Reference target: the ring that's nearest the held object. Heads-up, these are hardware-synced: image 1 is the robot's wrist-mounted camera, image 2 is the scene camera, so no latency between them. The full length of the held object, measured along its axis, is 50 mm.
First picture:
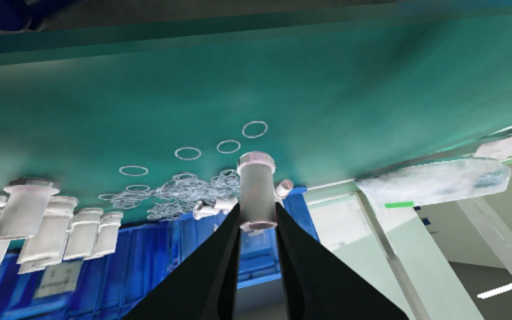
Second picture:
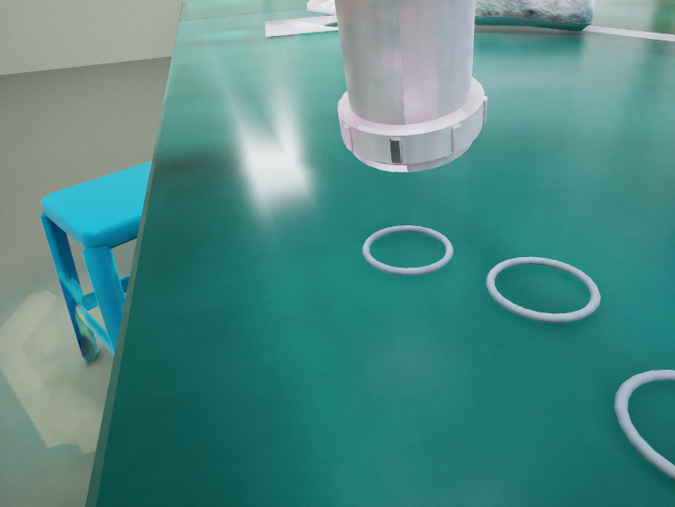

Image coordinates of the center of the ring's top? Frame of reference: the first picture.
(254, 130)

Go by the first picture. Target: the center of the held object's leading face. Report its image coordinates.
(255, 160)

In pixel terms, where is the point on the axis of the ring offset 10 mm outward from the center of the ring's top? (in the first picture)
(257, 139)

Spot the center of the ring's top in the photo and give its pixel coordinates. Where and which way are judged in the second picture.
(407, 246)

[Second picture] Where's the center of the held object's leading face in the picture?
(410, 139)

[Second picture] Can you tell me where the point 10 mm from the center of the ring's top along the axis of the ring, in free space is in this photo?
(407, 212)

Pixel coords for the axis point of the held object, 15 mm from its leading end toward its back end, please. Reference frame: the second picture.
(407, 73)

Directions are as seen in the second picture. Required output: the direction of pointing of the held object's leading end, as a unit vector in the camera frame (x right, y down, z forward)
[0.15, 0.72, 0.68]

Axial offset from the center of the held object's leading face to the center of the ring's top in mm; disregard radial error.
31.3 mm

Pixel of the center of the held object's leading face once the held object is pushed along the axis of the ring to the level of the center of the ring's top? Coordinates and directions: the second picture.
(408, 259)

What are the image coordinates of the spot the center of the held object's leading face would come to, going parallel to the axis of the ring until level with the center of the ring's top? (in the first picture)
(248, 129)

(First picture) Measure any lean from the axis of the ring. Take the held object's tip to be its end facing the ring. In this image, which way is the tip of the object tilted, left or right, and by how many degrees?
Right, 9 degrees

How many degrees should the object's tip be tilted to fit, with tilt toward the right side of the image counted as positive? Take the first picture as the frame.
-9°

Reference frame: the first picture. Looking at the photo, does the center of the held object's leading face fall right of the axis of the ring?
no

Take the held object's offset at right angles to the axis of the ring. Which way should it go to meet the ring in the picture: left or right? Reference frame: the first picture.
Right

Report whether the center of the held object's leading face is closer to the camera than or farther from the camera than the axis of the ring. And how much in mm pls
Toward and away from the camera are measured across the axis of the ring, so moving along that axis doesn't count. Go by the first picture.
3.0 mm closer

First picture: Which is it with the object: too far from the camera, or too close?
Too close to the camera, 3.0 mm.

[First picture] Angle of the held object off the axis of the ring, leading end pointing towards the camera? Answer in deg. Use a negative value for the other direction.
-10

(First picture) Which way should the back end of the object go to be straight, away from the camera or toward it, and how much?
Away from the camera, 10 degrees.

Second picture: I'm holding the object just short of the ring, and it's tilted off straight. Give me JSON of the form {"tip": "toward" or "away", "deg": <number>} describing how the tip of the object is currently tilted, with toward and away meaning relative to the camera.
{"tip": "away", "deg": 12}

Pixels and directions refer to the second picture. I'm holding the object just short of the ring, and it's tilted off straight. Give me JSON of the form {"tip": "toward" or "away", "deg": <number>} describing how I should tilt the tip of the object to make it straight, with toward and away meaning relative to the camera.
{"tip": "toward", "deg": 12}

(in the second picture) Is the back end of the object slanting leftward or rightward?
It slants leftward.

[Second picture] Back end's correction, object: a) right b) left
a
